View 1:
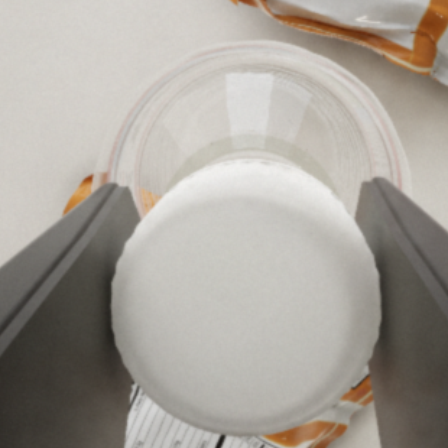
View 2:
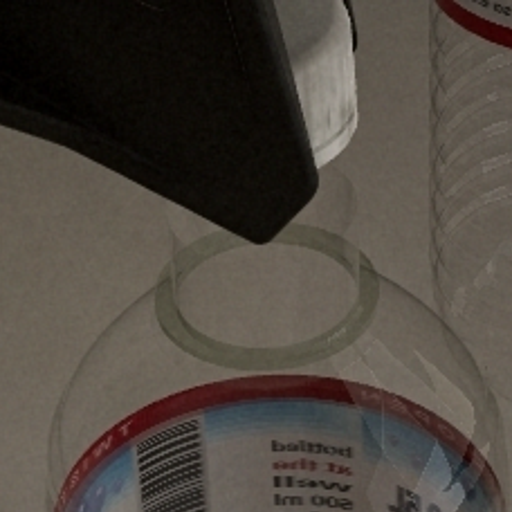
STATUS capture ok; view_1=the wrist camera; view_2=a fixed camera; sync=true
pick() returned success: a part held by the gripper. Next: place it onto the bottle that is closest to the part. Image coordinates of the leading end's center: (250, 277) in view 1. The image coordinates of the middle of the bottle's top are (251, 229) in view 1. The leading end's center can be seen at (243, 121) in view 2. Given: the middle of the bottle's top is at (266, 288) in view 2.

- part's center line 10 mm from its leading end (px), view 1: (248, 301)
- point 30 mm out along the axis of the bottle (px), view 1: (249, 270)
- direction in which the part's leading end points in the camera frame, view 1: [-0.04, -0.23, 0.97]
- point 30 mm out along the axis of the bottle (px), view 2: (255, 100)
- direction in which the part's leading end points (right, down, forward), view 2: [0.10, 0.75, 0.65]
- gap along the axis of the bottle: 26.7 mm
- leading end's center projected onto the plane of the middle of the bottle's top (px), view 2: (253, 287)
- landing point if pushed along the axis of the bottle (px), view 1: (252, 239)

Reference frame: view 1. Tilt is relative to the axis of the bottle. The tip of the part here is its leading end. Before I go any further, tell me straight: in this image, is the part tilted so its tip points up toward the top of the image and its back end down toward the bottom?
Yes

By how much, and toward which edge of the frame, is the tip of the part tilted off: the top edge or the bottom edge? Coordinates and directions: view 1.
2° toward the top edge

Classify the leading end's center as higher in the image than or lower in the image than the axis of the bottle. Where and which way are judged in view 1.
lower

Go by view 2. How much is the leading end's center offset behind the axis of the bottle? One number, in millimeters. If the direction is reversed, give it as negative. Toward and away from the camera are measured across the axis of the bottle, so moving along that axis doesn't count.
+0.4

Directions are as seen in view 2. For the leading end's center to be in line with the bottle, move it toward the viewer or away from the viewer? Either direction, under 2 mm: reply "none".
none
